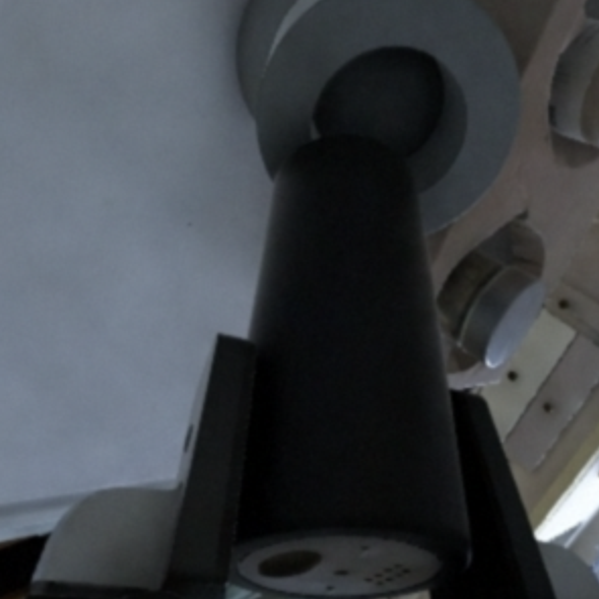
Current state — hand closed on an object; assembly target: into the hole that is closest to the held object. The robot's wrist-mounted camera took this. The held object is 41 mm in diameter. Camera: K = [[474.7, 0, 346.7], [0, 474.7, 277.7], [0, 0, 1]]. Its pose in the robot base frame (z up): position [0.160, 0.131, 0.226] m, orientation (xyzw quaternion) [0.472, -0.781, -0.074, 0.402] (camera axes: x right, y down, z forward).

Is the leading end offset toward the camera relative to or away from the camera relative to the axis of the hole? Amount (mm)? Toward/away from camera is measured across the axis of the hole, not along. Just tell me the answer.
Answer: 13.8 mm away
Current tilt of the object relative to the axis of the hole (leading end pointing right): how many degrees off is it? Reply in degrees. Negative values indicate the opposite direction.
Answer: 5
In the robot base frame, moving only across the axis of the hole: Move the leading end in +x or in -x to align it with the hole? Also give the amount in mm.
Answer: 13.8 mm +x
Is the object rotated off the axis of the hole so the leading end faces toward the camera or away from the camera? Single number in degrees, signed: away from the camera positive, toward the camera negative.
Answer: -7
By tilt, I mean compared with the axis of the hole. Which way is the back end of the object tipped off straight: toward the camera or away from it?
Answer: The back end is tipped away from the camera.
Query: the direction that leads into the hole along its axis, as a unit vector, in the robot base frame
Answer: [-0.15, -0.48, -0.87]
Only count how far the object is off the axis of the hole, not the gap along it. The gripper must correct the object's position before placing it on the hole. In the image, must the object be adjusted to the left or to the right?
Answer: To the right
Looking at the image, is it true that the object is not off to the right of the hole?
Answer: Yes
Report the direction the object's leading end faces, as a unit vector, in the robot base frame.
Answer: [-0.03, -0.56, -0.83]
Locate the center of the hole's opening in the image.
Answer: (389, 131)
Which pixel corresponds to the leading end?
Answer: (345, 200)
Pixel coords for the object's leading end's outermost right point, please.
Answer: (417, 184)
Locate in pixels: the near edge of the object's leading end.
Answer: (323, 134)
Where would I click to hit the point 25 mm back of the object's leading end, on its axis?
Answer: (345, 259)
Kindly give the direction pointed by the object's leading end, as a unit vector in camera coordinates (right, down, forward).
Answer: [-0.01, -0.69, 0.72]
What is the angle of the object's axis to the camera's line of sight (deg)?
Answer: 35
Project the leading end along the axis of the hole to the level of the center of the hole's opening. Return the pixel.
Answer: (344, 193)
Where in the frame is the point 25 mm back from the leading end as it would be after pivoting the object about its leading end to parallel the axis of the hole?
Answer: (351, 247)
